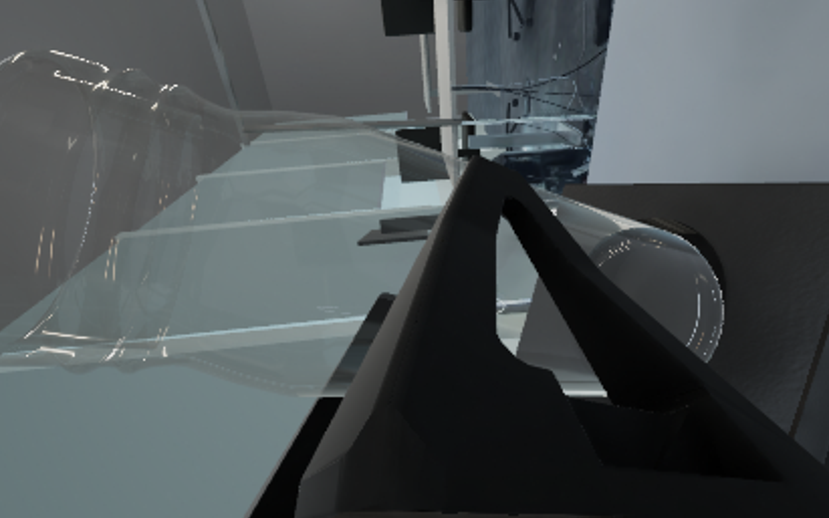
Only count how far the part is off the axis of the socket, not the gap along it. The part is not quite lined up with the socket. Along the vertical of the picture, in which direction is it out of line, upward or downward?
Downward

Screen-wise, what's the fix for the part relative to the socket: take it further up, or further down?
Take it further up on the screen.

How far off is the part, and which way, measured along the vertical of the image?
7.7 mm toward the bottom

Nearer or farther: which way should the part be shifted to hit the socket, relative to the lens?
Farther

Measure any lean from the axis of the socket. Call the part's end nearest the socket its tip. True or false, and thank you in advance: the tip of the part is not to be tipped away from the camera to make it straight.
False

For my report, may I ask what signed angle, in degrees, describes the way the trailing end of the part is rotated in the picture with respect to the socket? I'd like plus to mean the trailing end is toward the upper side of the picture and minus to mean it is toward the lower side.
-3°

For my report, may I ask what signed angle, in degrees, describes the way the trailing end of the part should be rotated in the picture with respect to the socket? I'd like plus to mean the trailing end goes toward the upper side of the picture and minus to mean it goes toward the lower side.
+3°

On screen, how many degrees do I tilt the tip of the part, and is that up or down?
3°, down
